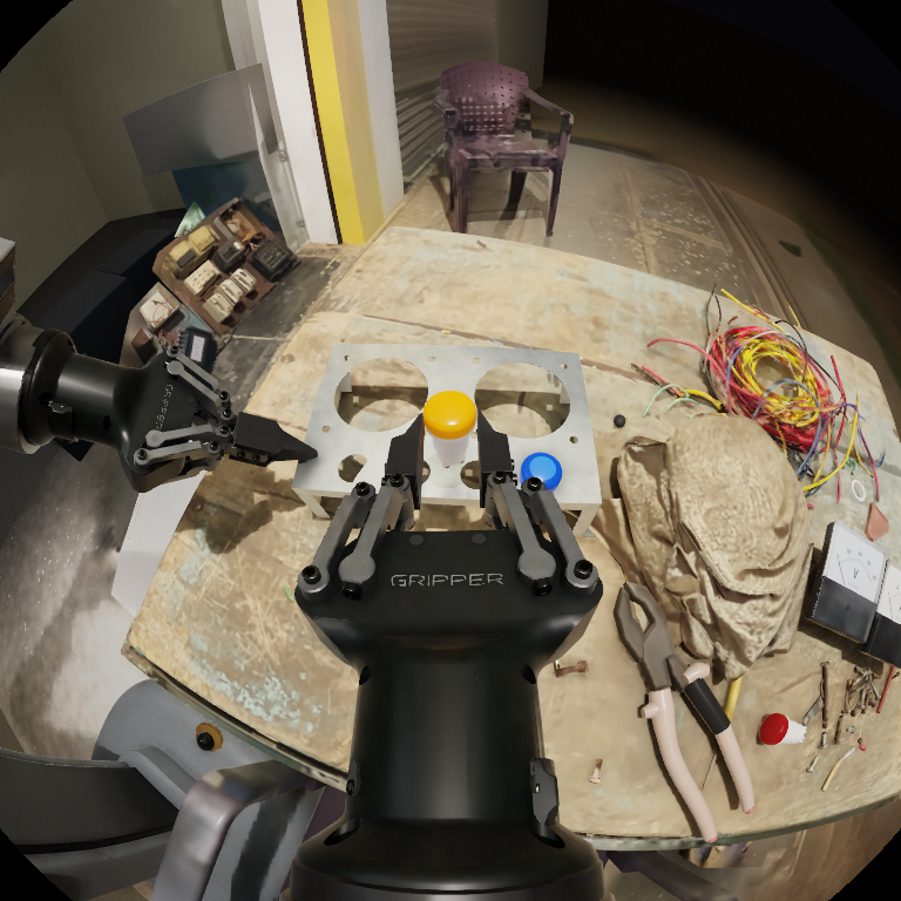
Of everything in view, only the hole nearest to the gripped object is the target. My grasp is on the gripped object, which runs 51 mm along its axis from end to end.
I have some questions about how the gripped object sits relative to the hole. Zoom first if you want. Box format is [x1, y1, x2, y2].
[400, 380, 530, 510]
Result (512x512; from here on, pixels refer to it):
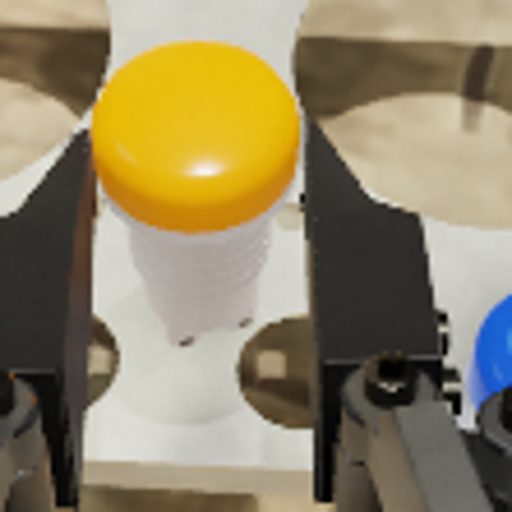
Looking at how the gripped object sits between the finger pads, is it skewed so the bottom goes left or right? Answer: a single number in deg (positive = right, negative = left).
0
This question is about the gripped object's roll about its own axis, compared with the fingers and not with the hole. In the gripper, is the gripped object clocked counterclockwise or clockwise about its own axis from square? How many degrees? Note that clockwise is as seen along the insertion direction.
20 degrees counterclockwise
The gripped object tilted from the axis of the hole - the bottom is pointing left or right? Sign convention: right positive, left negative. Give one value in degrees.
1
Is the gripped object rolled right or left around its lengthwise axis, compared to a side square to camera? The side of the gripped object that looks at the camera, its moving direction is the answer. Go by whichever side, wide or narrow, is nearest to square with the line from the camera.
right
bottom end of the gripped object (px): (202, 312)
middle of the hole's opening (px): (302, 371)
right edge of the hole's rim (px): (368, 373)
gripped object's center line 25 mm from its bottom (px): (198, 218)
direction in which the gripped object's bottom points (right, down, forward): [0.02, 0.55, 0.84]
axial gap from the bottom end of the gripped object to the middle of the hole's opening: 19.7 mm
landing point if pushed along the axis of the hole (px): (203, 372)
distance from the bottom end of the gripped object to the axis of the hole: 16.2 mm
